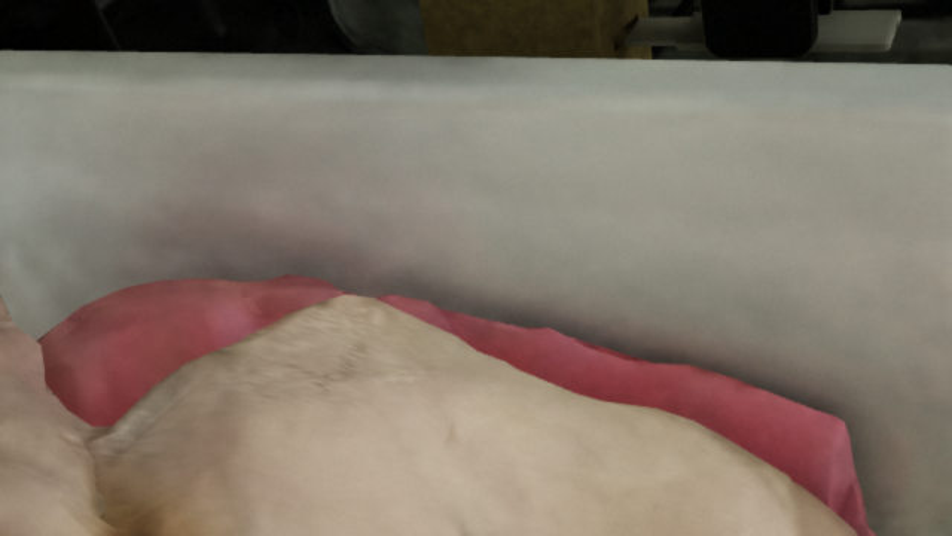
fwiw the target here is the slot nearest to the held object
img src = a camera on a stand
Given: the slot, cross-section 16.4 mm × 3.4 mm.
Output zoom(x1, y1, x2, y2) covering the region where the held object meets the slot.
zoom(520, 0, 850, 330)
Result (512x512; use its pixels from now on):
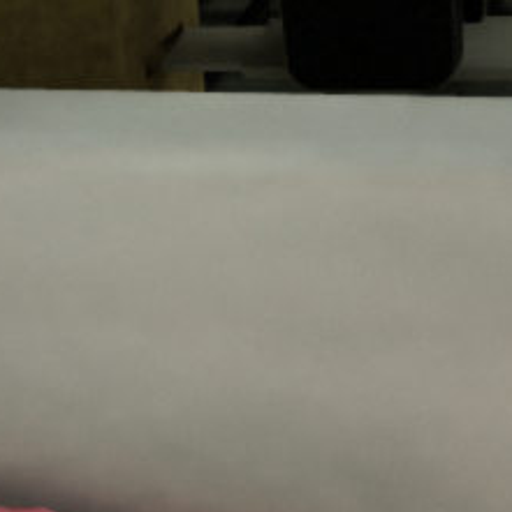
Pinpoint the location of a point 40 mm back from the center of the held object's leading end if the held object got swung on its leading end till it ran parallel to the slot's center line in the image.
(459, 49)
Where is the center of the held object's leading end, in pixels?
(173, 49)
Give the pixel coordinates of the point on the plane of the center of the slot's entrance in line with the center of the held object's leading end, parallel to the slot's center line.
(158, 49)
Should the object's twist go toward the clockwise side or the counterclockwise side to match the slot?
clockwise
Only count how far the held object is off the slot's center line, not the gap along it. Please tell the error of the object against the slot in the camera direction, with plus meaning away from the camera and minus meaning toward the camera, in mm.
-3 mm
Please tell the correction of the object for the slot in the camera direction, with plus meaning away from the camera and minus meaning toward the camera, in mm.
+3 mm
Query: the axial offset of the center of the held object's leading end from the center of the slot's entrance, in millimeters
2 mm
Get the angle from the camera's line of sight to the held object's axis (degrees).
70.0°
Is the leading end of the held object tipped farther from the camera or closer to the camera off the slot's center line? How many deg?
closer, 0.1°
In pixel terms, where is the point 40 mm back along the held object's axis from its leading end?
(459, 48)
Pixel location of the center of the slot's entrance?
(165, 50)
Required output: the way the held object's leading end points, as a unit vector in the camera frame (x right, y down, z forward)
[-0.89, -0.08, 0.45]
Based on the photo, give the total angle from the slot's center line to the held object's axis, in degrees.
0.2°
